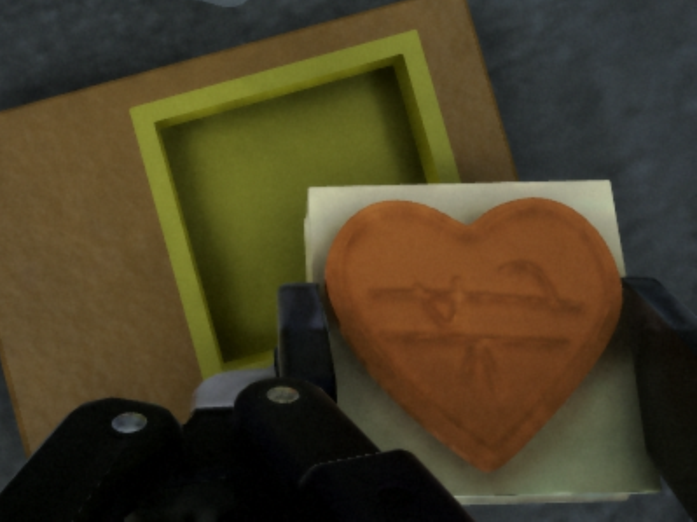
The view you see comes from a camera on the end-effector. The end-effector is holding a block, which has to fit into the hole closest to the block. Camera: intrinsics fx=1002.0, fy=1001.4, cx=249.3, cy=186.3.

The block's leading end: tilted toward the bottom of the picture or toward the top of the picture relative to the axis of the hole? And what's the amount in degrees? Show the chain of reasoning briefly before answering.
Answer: Leading end at (455, 354)
20 mm back along its center line: (478, 326)
If it were straight, that would be at (481, 369)
The difference has a component of 42.4 px toward the top of the picture
At about 6.42 px/mm, that's 42.4 / 6.42 = 6.6 mm
Its back end leans asin(6.6 / 20) = 19° that way, so its leading end points toward the bottom of the picture
=> 19° down
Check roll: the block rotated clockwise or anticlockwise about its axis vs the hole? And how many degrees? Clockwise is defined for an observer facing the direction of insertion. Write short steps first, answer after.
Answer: Across its leading end, its midline runs from (309, 357) to (600, 350)
Matched to the hole, that would run from (315, 393) to (591, 315)
So it's rolled about 14° clockwise
=> 14° clockwise
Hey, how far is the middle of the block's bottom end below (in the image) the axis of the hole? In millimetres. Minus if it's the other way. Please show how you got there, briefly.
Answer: Leading end at (455, 354), hole at (313, 211)
Gap along the axis ≈ 22.4 mm
Pushed straight in, it lands at (431, 340)
Its miss has a component of 129.1 px toward the bottom of the picture
Scale that way ≈ 5.04 px/mm
Offset = 129.1 / 5.04 = 25.6 mm
=> 25.6
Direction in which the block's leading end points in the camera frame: [0.01, 0.37, 0.93]
